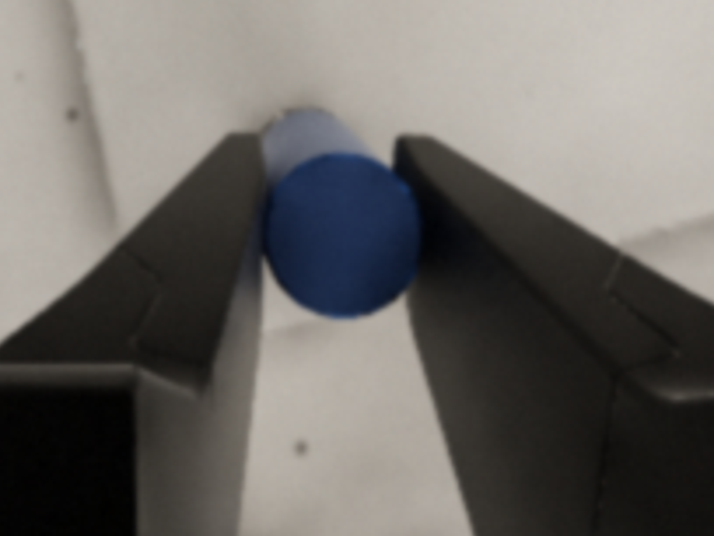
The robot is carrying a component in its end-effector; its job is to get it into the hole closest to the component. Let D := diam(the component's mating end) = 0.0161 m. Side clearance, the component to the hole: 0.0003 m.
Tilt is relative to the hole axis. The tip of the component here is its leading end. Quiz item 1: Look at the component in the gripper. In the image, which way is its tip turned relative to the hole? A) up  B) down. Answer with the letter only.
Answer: A
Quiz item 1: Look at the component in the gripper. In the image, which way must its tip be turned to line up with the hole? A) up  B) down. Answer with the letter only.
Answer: B
